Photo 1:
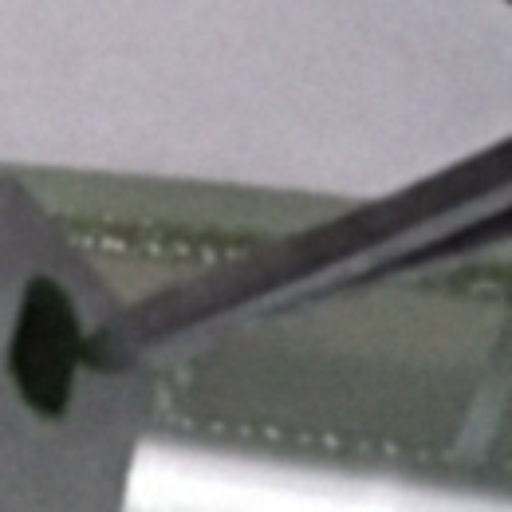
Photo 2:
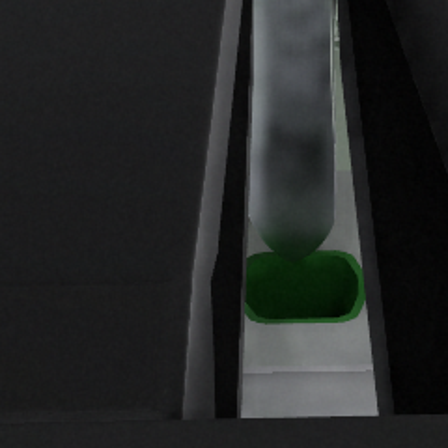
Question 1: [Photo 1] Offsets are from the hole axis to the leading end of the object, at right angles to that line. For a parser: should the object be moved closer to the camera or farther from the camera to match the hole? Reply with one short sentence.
It should be moved closer to the camera.

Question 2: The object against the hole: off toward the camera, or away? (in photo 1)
away

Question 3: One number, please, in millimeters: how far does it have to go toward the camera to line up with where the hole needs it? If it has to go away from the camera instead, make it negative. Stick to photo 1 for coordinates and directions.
+2.2 mm

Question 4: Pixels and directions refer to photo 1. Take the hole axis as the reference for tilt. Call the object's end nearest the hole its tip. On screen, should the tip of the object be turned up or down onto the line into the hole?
up

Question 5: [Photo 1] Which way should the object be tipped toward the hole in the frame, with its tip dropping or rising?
rising

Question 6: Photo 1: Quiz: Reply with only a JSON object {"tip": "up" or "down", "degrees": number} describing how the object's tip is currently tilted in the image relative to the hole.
{"tip": "down", "degrees": 4}

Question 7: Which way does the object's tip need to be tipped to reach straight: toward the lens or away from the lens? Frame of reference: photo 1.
Toward the lens, by 3°.

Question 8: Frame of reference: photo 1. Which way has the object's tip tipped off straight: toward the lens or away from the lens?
Away from the lens, by 3°.

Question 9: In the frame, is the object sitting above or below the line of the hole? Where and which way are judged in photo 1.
Below
